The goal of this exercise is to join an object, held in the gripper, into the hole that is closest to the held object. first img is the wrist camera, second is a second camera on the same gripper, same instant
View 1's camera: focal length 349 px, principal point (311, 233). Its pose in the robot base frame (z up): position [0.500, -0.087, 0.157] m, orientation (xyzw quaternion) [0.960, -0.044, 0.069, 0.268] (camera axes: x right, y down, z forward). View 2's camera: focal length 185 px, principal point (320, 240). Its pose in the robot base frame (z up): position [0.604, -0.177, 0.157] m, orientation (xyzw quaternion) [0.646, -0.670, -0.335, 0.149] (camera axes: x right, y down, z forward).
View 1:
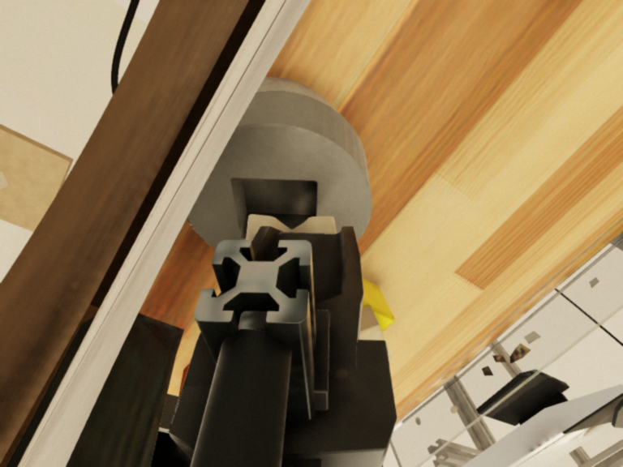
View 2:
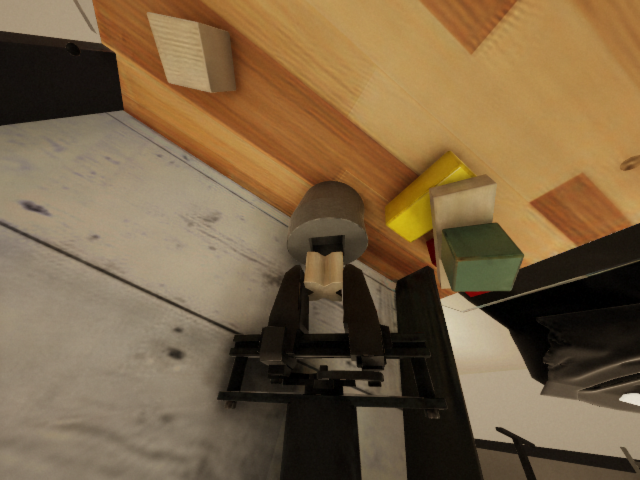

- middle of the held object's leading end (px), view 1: (290, 245)
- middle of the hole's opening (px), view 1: (276, 211)
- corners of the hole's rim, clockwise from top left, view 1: (230, 177), (318, 180), (315, 241), (240, 238)
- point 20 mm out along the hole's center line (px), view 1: (270, 255)
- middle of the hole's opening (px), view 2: (327, 247)
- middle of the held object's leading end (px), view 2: (324, 262)
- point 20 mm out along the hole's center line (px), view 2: (329, 268)
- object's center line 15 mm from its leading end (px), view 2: (324, 279)
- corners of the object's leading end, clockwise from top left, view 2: (306, 250), (342, 251), (340, 272), (309, 271)
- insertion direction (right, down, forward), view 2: [-0.03, -0.77, 0.64]
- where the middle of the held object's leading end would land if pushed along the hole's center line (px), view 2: (323, 243)
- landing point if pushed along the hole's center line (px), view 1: (294, 206)

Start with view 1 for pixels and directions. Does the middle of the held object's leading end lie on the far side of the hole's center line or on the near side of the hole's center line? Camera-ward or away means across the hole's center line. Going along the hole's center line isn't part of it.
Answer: near side

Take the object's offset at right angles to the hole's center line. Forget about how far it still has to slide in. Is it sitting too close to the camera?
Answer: Yes

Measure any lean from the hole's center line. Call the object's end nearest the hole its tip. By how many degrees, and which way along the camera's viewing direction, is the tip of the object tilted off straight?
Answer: 4.0° away from the camera

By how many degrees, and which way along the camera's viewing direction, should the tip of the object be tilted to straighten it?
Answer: 4.0° toward the camera

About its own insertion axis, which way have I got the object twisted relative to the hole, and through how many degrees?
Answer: Clockwise, through 3.4 degrees.

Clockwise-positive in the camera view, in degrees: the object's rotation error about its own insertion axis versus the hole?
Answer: 3.4°

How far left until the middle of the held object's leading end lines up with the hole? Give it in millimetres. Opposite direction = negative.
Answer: 6

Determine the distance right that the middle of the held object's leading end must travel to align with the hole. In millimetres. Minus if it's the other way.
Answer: -6

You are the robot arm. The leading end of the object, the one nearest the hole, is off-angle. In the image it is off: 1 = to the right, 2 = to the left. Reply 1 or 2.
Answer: 2
